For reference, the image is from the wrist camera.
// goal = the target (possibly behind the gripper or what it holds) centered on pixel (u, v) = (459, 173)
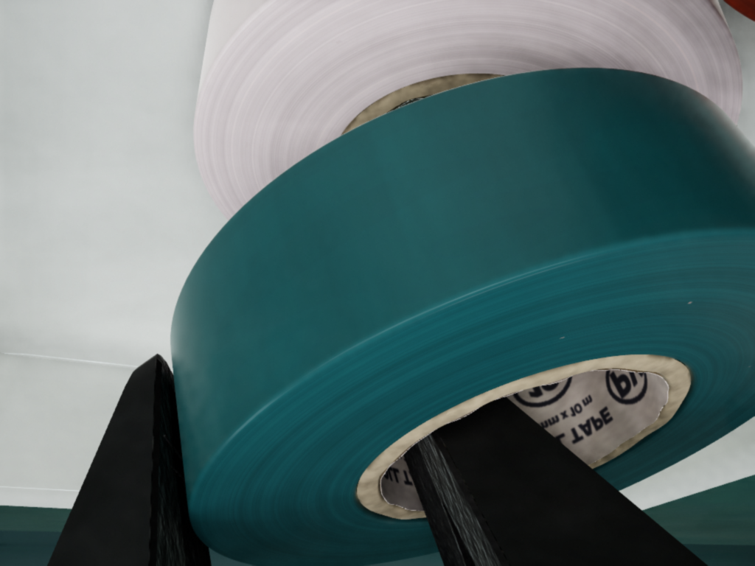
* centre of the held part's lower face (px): [466, 309]
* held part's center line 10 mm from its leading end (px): [495, 379]
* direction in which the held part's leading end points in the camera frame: [-0.26, -0.78, 0.56]
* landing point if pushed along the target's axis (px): [452, 156]
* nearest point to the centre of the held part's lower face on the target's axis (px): [473, 322]
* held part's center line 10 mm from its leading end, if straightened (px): [473, 385]
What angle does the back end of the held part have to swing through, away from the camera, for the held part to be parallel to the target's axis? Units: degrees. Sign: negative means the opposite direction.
3
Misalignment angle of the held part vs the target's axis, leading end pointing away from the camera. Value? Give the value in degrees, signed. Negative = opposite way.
3
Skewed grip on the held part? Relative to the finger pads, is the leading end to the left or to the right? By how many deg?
right, 2 degrees
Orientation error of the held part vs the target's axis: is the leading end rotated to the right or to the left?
left
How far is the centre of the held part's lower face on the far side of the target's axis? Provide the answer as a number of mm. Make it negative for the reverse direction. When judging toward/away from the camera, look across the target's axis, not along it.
-4.0
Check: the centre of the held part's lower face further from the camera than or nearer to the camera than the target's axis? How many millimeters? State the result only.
nearer, 4.0 mm
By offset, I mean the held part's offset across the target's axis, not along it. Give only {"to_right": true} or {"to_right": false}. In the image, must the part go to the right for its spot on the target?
{"to_right": true}
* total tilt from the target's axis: 15 degrees
